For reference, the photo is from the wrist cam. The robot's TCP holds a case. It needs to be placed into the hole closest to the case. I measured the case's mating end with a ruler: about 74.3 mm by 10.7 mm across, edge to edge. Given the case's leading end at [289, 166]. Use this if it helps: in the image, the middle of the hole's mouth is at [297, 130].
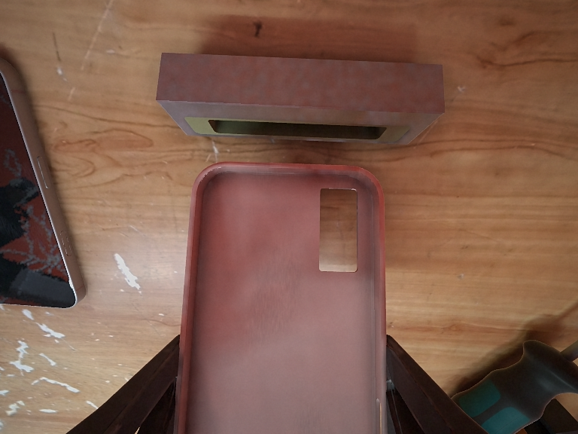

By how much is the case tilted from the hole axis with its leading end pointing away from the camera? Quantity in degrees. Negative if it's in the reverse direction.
-1
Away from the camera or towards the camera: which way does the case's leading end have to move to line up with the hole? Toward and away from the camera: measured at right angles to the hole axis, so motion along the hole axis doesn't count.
Away
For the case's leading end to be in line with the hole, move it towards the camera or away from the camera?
Away
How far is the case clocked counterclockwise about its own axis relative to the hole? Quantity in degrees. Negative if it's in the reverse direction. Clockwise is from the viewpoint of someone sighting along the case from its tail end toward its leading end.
0
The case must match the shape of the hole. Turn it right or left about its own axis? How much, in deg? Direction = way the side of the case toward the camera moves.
0°
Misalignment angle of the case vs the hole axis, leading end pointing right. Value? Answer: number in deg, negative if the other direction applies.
-1
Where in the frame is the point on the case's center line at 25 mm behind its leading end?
[287, 227]
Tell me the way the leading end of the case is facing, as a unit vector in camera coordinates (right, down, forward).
[0.03, -0.99, 0.11]
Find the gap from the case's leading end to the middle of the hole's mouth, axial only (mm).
18
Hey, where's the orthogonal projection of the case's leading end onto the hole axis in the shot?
[295, 170]
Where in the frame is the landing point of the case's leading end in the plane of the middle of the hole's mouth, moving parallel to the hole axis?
[290, 125]
